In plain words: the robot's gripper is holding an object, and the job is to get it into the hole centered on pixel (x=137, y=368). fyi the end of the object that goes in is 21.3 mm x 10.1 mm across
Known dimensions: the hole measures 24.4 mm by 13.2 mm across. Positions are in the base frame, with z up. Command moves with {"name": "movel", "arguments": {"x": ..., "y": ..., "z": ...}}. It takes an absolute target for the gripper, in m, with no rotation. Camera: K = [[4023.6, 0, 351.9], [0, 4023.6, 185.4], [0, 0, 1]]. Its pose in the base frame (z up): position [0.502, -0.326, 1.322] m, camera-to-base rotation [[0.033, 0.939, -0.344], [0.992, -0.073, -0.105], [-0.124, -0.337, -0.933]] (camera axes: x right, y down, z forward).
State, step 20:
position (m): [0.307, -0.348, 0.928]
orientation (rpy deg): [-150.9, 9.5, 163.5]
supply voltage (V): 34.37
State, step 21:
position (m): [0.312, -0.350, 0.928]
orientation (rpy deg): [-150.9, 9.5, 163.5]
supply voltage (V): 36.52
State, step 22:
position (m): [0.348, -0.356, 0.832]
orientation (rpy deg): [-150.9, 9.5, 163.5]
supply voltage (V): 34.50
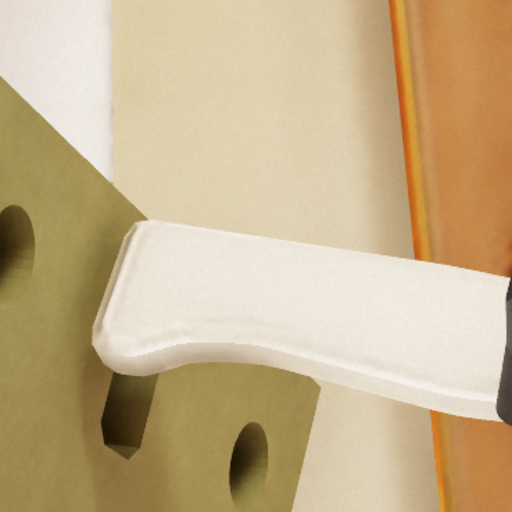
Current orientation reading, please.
[-150.9, 9.5, 163.5]
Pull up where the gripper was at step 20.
[0.307, -0.348, 0.928]
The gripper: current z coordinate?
0.832
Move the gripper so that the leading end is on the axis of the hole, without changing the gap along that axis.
{"name": "movel", "arguments": {"x": 0.354, "y": -0.354, "z": 0.817}}
